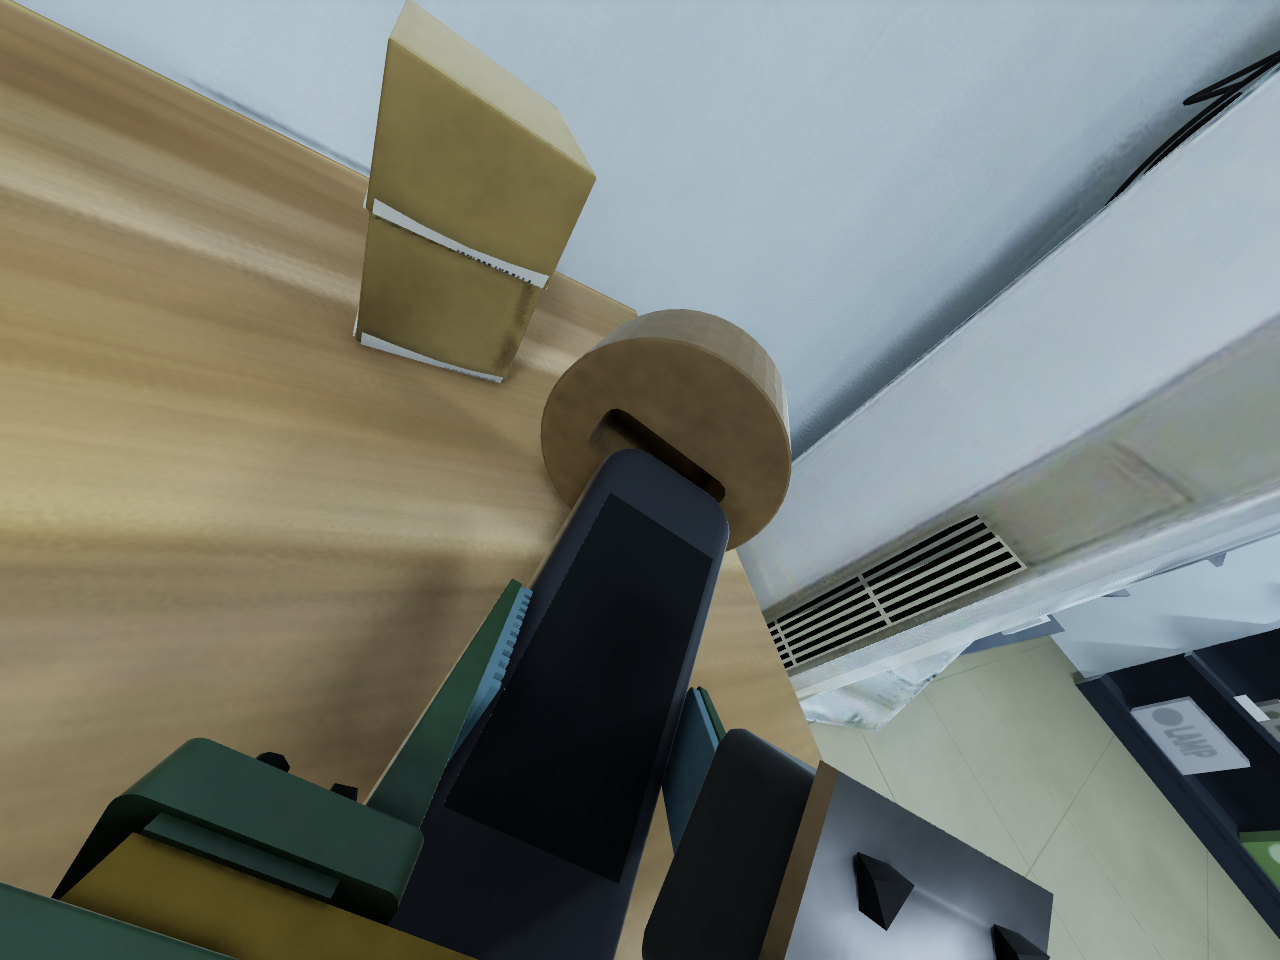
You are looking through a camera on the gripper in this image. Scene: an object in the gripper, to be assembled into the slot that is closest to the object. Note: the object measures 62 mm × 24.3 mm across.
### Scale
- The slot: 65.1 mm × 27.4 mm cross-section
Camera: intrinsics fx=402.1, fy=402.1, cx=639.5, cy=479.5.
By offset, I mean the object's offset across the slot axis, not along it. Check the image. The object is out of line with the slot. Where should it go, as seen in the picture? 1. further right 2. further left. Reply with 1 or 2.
2
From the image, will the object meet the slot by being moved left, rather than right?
Yes
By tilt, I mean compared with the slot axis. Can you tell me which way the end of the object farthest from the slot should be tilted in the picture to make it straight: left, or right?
Right
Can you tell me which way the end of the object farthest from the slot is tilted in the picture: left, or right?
Left
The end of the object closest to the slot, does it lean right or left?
It leans right.
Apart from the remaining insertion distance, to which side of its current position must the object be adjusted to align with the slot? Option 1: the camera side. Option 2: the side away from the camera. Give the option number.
1
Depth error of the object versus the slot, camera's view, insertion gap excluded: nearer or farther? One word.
farther
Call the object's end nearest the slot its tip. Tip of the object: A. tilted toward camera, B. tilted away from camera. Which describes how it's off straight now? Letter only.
A
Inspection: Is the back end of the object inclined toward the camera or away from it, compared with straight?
The back end is inclined 16° away from the camera.
